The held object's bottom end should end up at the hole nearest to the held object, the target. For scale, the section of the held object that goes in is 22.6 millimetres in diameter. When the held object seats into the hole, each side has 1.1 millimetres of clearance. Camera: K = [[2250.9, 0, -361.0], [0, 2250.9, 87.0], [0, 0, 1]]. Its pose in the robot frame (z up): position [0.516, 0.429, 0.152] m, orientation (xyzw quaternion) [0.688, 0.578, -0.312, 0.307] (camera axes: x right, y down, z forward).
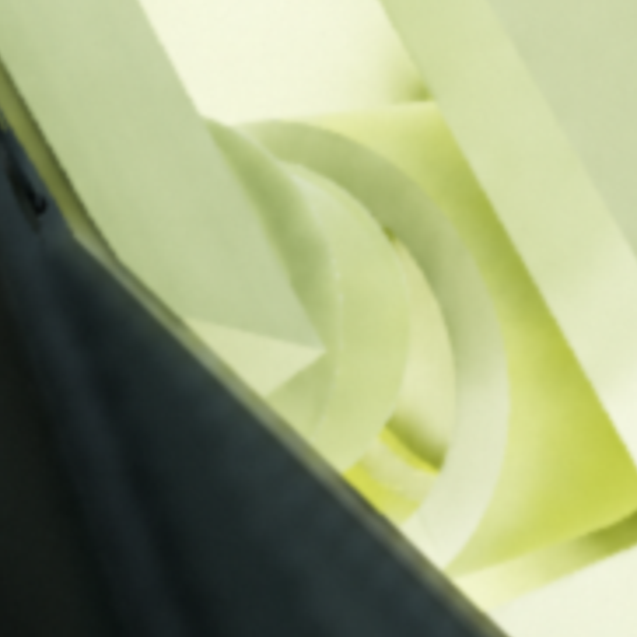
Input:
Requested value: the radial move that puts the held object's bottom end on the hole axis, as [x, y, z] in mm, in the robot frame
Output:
[2.4, -3.5, 0.0]
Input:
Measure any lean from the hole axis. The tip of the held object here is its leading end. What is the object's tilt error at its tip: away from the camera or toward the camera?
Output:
The tip is off by 6° away from the camera.
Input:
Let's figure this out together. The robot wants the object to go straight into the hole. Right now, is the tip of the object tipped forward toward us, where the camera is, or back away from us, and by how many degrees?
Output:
Back away from us, 6 degrees.
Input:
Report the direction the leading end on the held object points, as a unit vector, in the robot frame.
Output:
[0.27, -0.06, -0.96]
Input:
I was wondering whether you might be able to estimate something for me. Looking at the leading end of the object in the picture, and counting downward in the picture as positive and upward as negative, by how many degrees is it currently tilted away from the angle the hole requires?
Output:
+15°
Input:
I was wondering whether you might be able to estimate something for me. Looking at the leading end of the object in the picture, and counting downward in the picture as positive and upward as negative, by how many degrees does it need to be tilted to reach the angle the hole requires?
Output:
-15°
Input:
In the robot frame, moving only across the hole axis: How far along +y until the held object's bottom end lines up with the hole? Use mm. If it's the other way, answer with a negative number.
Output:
-3.5
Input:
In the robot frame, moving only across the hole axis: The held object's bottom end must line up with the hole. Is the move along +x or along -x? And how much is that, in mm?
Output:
2.4 mm +x
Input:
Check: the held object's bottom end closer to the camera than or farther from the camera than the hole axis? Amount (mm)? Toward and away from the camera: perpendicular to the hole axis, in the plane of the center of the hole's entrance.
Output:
3.8 mm closer
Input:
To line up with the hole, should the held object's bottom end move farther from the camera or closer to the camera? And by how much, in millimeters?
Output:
3.8 mm farther
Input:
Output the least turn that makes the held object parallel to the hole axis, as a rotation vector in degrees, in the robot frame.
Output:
[4, 15, 0]
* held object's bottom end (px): [270, 336]
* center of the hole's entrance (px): [282, 365]
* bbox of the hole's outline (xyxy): [131, 174, 456, 555]
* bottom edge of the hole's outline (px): [333, 558]
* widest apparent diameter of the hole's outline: 391 px
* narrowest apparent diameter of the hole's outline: 311 px
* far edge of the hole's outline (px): [137, 396]
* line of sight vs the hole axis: 37°
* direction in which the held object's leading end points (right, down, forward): [0.76, 0.21, 0.62]
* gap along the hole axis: 5.4 mm
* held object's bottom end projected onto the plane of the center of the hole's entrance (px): [322, 325]
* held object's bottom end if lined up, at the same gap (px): [230, 377]
